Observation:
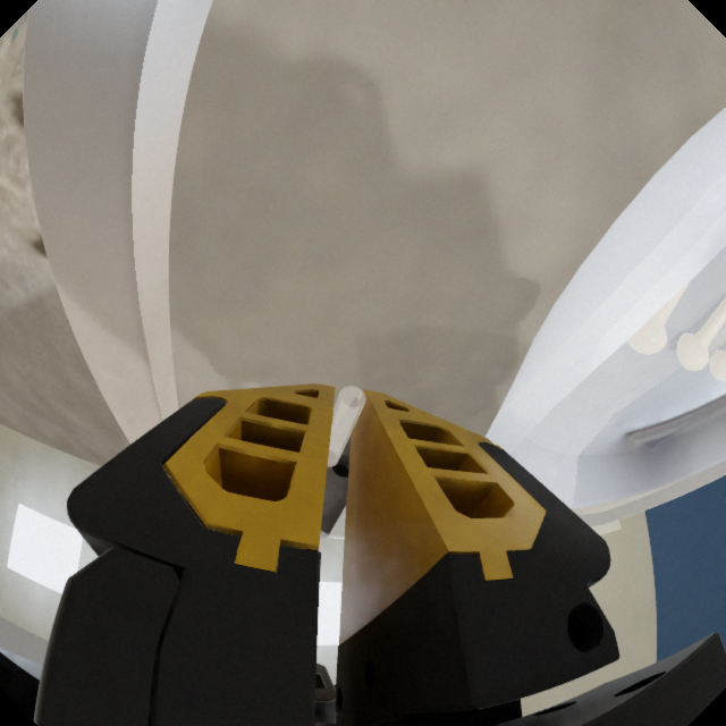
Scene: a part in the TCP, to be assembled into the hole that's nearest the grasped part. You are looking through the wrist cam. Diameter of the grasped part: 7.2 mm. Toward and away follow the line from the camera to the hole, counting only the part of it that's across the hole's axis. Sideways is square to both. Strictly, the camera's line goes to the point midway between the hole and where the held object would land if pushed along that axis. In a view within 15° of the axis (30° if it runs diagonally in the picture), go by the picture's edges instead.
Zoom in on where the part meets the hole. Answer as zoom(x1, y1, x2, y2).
zoom(270, 390, 390, 510)
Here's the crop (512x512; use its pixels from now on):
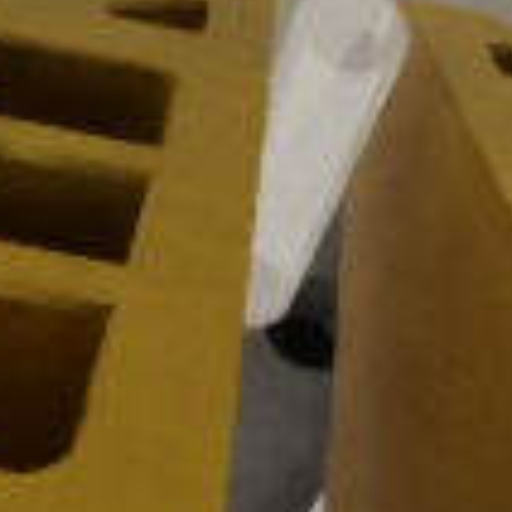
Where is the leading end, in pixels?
(250, 286)
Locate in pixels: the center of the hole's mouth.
(314, 321)
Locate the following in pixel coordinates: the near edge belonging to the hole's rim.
(295, 365)
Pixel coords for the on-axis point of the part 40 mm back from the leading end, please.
(347, 40)
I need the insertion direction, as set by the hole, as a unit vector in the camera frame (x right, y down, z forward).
[-0.20, 0.56, 0.80]
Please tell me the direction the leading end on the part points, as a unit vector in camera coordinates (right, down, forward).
[-0.23, 0.59, 0.77]
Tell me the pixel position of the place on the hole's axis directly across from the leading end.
(321, 307)
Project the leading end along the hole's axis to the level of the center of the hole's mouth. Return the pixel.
(244, 300)
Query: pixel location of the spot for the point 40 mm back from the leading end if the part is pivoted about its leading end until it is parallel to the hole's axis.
(330, 63)
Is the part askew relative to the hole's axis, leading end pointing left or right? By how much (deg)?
0 deg
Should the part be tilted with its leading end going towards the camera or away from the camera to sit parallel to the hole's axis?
away
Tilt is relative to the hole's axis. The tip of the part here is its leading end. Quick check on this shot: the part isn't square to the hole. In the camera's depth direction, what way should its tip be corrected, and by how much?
Away from the camera, 3°
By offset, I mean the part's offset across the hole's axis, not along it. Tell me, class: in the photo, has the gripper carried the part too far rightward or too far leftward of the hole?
It has carried it too far leftward.
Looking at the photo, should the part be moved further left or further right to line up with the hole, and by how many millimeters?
Further right, 6.0 mm
